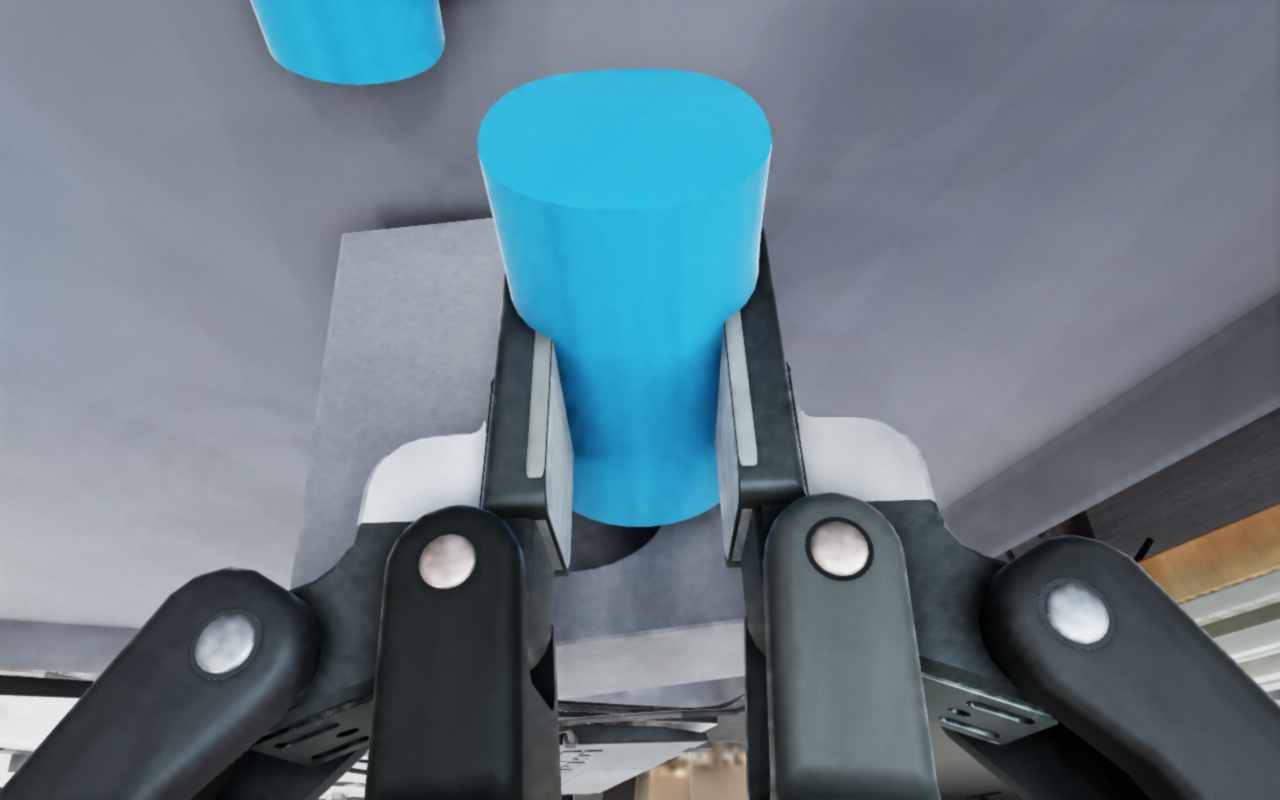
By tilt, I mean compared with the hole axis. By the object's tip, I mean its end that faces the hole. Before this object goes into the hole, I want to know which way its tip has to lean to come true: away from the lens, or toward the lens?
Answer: Away from the lens
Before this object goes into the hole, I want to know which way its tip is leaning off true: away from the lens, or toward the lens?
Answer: Toward the lens
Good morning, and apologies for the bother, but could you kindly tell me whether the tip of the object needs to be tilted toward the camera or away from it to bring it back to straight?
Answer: Away
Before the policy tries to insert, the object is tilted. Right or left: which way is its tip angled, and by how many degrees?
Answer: Left, 2 degrees
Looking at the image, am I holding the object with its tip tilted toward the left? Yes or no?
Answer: Yes
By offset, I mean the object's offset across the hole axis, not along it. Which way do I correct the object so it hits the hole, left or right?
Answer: left
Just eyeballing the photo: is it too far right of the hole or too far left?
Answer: It's too far right.
